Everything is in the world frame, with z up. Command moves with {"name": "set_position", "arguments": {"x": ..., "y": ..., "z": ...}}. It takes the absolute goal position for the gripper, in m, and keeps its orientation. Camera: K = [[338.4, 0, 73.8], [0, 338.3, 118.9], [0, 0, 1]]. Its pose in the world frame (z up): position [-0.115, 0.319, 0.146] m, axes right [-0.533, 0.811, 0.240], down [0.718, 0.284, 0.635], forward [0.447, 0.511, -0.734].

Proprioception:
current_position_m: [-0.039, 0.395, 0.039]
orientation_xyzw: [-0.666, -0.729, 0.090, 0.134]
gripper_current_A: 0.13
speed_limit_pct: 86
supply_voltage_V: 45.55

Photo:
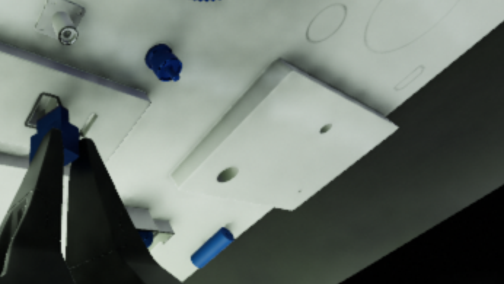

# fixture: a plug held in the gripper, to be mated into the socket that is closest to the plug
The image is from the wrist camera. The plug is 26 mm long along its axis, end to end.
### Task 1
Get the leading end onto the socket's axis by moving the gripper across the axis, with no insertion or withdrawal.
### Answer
{"name": "set_position", "arguments": {"x": -0.037, "y": 0.392, "z": 0.039}}
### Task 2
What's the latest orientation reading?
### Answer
[-0.666, -0.729, 0.090, 0.134]
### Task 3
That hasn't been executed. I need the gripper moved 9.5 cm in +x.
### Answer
{"name": "set_position", "arguments": {"x": 0.056, "y": 0.395, "z": 0.039}}
